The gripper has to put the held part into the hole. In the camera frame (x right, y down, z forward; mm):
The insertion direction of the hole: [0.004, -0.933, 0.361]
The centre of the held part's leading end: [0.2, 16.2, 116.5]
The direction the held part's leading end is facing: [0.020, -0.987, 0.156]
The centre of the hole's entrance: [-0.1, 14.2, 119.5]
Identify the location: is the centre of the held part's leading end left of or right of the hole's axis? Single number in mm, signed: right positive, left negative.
0.3
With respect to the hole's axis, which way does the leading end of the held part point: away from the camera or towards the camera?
Towards
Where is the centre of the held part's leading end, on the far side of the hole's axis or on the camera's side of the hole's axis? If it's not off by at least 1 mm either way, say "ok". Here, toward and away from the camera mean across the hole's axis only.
Camera's side
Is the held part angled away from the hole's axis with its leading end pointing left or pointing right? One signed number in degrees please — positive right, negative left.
0.9
